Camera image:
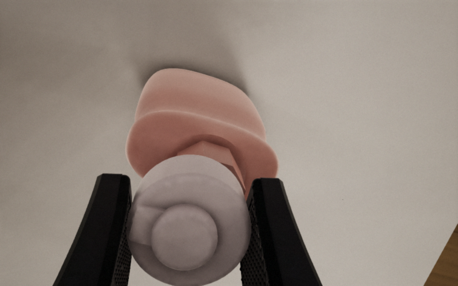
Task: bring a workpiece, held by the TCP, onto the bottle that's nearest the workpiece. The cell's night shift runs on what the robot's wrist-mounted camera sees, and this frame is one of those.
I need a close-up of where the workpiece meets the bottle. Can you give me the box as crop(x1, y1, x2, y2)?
crop(120, 96, 310, 286)
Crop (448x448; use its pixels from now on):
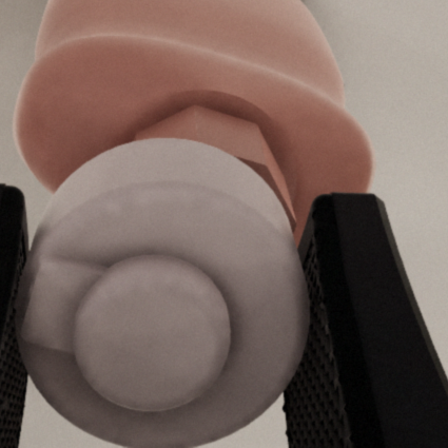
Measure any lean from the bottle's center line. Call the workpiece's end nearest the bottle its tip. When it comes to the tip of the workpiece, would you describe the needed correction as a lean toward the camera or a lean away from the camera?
Toward
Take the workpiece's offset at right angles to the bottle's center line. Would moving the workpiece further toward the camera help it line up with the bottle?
No
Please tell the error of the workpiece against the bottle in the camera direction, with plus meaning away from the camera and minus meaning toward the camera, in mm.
-2.6 mm
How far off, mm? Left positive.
4.3 mm
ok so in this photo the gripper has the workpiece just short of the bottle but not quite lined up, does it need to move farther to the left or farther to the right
farther to the right
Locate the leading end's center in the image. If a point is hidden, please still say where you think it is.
(165, 257)
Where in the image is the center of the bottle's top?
(205, 231)
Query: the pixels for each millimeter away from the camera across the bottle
8.3
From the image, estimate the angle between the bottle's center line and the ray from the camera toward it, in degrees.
25.4°
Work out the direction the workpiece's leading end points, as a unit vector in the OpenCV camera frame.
[-0.08, -0.27, 0.96]
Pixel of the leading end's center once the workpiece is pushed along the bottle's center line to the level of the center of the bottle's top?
(165, 210)
